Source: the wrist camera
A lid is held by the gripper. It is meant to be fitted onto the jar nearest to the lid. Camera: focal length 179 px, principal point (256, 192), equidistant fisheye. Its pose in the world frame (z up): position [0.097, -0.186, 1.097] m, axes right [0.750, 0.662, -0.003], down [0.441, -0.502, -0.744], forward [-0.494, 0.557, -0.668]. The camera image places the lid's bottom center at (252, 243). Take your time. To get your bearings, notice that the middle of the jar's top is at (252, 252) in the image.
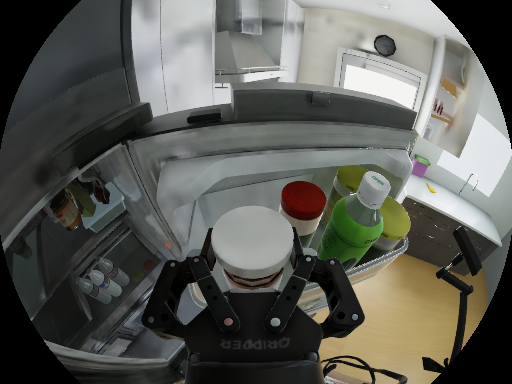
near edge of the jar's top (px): (253, 282)
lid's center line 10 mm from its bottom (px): (252, 236)
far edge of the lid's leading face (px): (251, 215)
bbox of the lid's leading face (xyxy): [213, 215, 291, 278]
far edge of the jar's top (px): (251, 227)
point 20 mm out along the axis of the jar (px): (252, 242)
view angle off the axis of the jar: 29°
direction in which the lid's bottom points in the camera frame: [-0.01, 0.79, 0.61]
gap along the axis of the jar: 22.7 mm
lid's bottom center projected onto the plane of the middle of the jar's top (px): (253, 254)
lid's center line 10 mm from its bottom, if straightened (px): (252, 237)
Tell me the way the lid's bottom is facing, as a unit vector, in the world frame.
[0.04, -0.06, -1.00]
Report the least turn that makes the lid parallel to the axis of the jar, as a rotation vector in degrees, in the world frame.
[4, 3, 0]
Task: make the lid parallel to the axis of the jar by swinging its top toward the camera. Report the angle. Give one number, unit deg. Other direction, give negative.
4
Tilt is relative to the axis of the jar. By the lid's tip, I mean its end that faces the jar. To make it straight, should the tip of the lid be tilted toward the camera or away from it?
The tip should be tilted 4° away from the camera.
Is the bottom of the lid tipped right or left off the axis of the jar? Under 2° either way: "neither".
neither
